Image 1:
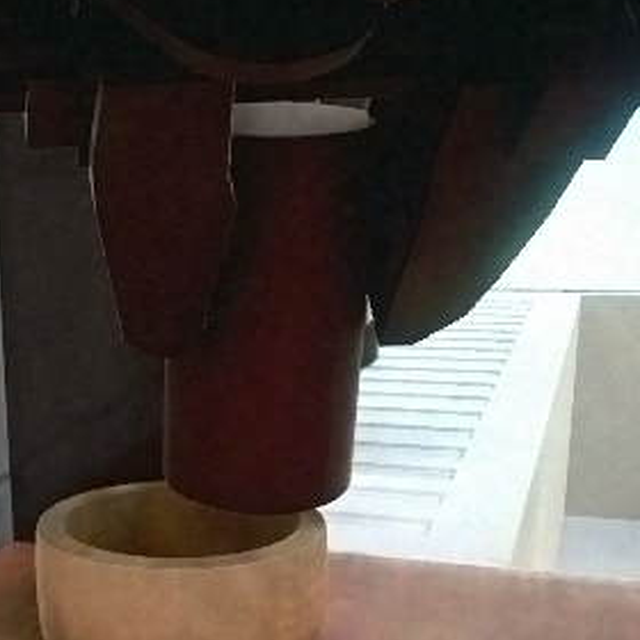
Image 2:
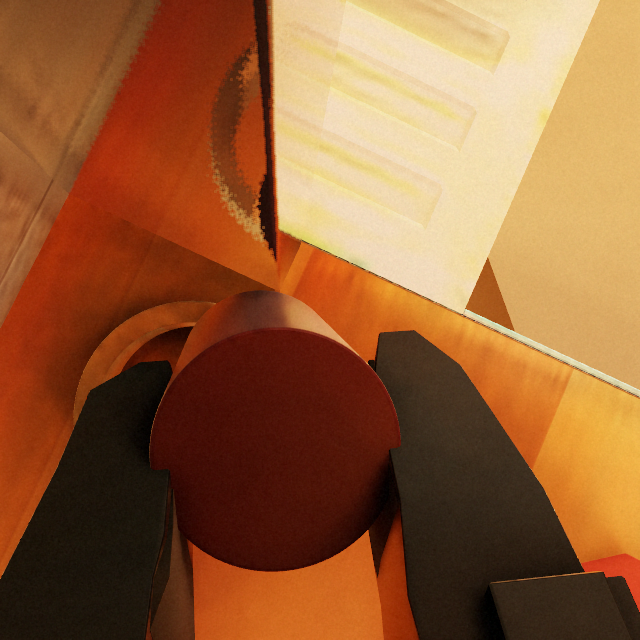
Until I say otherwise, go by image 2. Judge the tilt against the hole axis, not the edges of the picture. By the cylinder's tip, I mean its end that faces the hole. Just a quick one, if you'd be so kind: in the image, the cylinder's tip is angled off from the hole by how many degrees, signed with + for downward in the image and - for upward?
-9°
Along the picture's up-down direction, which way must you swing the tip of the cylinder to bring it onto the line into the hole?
Downward
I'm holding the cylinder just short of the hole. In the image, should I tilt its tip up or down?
Down
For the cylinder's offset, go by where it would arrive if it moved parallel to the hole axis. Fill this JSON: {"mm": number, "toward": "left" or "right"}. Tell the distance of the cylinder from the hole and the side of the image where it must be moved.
{"mm": 12.1, "toward": "left"}
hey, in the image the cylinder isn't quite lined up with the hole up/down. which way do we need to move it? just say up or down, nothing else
down
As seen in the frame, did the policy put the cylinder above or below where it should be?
Above
